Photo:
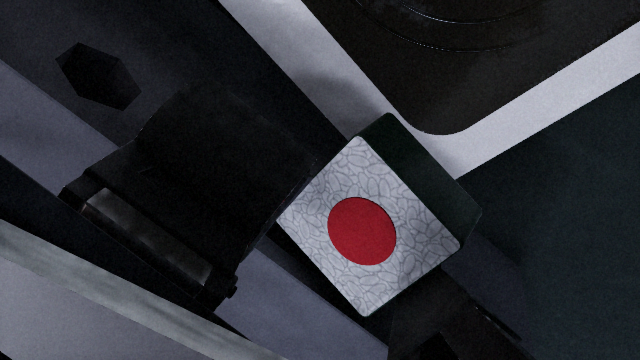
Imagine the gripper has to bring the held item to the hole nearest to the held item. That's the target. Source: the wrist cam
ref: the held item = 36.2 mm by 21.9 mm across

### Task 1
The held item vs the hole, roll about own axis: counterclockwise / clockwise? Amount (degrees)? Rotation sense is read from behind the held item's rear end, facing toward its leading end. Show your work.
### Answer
Across its leading end, its midline runs from (290, 203) to (378, 300)
Matched to the hole, that would run from (282, 215) to (384, 286)
So it's rolled about 20° clockwise
=> clockwise, 20 deg

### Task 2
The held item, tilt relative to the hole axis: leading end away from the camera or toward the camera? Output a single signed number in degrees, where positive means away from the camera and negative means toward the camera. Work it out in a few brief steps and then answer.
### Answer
Leading end at (334, 251)
30 mm back along its center line: (406, 189)
If it were straight, that would be at (411, 191)
The difference has a component of 2.9 px toward the camera
At about 1.69 px/mm, that's 2.9 / 1.69 = 1.7 mm
Its rear end leans asin(1.7 / 30) = 3° that way, so its leading end points away from the camera
=> +3

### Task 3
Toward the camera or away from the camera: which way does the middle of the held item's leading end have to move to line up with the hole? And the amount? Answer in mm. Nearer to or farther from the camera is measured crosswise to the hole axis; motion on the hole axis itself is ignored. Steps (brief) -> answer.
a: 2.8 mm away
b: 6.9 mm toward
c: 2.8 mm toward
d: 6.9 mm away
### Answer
Leading end at (334, 251), hole at (318, 243)
Gap along the axis ≈ 4.7 mm
Pushed straight in, it lands at (323, 260)
Its miss has a component of 5.7 px toward the camera
Scale that way ≈ 2.03 px/mm
Offset = 5.7 / 2.03 = 2.8 mm
=> a

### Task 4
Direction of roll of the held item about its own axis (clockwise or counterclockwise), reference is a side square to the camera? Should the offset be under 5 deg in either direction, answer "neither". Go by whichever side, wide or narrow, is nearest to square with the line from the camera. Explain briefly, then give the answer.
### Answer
Across its leading end, its midline runs from (290, 203) to (378, 300)
Square to the camera, that would run from (292, 202) to (377, 301)
So it's rolled about 3° counterclockwise
=> neither

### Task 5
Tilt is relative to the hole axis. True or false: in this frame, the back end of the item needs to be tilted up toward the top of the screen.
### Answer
False

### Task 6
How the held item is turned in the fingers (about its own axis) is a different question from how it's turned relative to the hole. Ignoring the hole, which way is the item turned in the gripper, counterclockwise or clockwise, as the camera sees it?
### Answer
It's turned clockwise in the gripper.

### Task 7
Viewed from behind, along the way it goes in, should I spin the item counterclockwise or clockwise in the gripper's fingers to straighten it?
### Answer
counterclockwise

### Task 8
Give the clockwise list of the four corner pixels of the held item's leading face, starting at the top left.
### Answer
(271, 218), (308, 190), (391, 282), (364, 320)

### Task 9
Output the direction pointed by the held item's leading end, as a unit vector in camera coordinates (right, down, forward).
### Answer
[-0.59, 0.59, 0.56]

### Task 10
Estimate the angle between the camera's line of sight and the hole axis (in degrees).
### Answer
55 deg

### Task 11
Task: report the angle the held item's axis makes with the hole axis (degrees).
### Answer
4 deg
